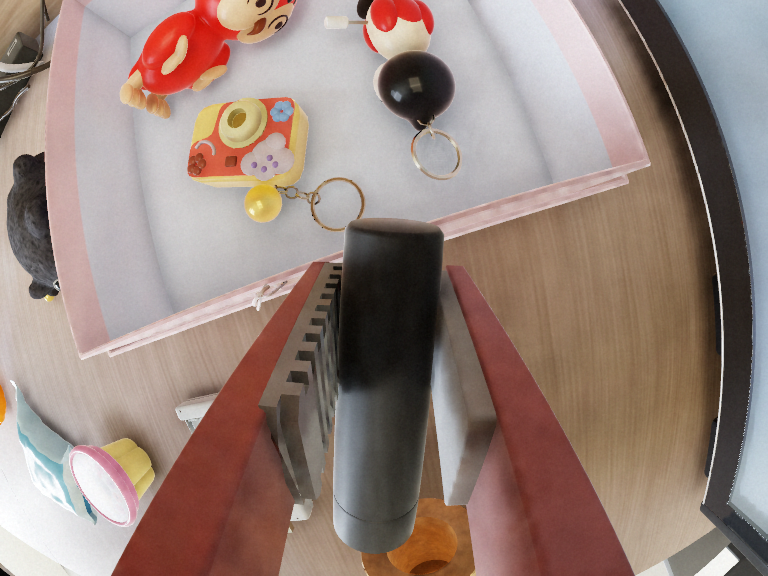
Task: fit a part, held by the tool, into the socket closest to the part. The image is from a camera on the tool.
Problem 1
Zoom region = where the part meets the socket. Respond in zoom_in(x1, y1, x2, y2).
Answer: zoom_in(130, 106, 600, 576)
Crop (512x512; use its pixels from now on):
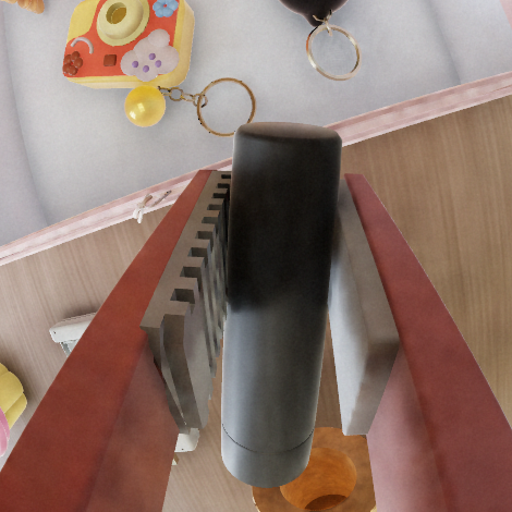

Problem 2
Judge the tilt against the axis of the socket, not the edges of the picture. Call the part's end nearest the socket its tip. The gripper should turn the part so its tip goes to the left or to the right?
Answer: So the tip goes to the right.

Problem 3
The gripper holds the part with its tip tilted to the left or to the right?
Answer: The tip is tilted to the left.

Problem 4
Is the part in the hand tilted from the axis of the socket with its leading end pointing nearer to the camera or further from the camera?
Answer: Further

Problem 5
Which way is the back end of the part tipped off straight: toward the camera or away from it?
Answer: The back end is tipped toward the camera.

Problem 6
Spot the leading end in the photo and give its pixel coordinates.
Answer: (265, 452)

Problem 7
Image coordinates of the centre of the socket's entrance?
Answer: (317, 477)

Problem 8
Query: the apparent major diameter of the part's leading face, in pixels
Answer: 87

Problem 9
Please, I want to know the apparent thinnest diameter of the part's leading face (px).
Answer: 68

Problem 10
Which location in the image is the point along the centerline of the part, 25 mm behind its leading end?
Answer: (269, 396)

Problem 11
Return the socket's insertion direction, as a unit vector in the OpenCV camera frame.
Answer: [0.20, 0.93, 0.31]

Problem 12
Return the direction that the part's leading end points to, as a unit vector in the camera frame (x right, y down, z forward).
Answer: [-0.06, 0.94, 0.33]

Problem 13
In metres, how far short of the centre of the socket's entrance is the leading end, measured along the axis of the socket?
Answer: 0.0225 m

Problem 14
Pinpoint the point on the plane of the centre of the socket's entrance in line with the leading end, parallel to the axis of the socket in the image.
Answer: (281, 488)

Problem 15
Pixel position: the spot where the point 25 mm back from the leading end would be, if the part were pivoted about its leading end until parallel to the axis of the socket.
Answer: (241, 396)
